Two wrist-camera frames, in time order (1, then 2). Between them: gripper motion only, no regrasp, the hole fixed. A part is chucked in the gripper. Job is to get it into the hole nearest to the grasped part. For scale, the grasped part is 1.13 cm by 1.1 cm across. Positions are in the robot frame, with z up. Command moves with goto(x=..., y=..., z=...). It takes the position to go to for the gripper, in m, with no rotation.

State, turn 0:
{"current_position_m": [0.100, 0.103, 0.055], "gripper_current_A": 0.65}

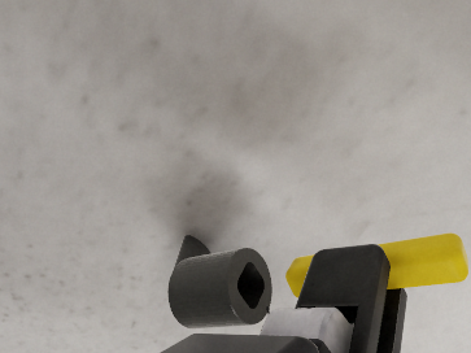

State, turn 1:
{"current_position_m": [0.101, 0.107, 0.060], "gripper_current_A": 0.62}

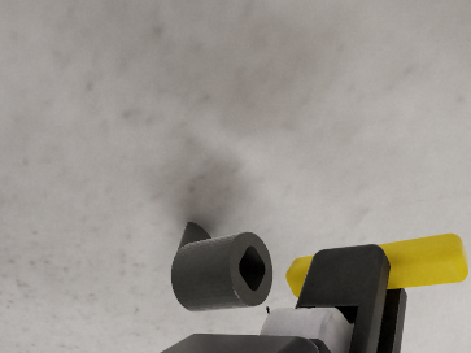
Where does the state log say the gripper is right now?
[0.101, 0.107, 0.060]
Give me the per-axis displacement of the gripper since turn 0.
[0.001, 0.004, 0.005]
